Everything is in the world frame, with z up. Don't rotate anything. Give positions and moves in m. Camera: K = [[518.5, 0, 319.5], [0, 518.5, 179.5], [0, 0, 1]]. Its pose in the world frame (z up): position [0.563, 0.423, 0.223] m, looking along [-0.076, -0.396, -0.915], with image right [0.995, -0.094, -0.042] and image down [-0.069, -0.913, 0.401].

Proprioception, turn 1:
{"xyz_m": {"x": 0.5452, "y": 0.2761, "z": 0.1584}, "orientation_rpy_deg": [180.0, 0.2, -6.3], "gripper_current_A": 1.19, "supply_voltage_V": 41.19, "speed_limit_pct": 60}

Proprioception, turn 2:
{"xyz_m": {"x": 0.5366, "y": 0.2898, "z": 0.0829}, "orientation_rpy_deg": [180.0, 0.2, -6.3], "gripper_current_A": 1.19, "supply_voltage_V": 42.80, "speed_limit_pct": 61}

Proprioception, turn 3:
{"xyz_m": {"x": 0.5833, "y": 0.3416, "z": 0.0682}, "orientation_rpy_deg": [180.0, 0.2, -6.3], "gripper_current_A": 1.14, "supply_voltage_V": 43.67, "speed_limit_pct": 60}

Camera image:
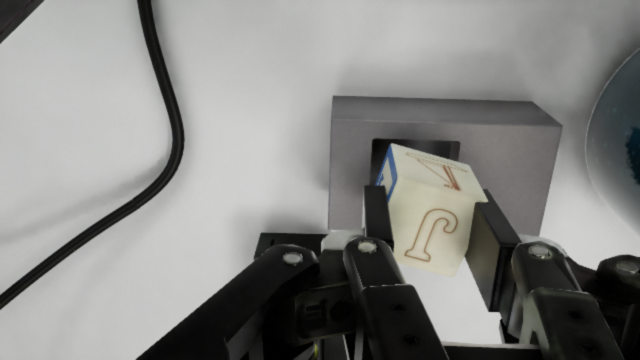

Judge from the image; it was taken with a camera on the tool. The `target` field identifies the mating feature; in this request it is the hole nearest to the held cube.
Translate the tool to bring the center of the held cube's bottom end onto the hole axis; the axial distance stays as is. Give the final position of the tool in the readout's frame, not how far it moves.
{"x": 0.5831, "y": 0.3419, "z": 0.0682}
